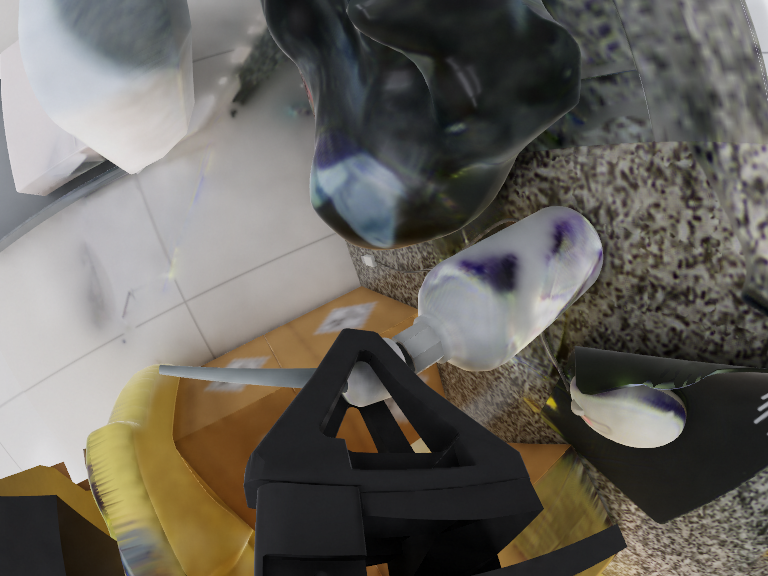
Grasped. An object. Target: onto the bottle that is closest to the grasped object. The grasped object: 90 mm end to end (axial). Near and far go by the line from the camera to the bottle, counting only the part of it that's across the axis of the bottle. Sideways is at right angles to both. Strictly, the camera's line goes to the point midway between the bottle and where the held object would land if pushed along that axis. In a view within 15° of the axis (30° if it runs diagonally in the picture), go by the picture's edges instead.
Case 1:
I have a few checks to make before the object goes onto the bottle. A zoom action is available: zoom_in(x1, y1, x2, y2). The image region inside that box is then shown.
zoom_in(160, 250, 450, 540)
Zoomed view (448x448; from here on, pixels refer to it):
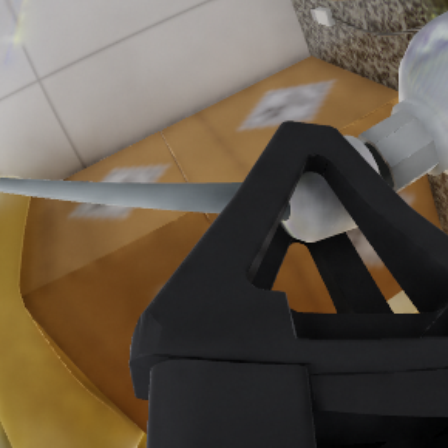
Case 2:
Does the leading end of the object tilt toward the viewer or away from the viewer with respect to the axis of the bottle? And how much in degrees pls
Away, 17°
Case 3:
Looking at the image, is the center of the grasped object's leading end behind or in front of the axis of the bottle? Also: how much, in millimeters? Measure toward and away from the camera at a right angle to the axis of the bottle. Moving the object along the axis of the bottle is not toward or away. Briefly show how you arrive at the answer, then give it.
Leading end at (354, 179), bottle at (375, 166)
Gap along the axis ≈ 7.4 mm
Pushed straight on, it lands at (376, 166)
Its miss has a component of 0.2 px toward the viewer
Scale that way ≈ 1.19 px/mm
Offset = 0.2 / 1.19 = 0.2 mm
Answer: In front, 0.2 mm
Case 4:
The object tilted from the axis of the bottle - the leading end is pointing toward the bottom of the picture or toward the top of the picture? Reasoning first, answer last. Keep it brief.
Leading end at (354, 179)
50 mm back along its center line: (177, 226)
If it were straight, that would be at (192, 272)
The difference has a component of 44.4 px toward the top of the picture
At about 4.12 px/mm, that's 44.4 / 4.12 = 10.8 mm
Its back end leans asin(10.8 / 50) = 12° that way, so its leading end points toward the bottom of the picture
Answer: Down
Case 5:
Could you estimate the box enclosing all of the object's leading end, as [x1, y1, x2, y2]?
[329, 135, 383, 223]
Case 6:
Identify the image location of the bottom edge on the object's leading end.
(370, 222)
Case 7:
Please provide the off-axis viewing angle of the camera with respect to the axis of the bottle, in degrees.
71°
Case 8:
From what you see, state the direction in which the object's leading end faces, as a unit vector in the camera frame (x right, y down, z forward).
[0.82, -0.11, 0.57]
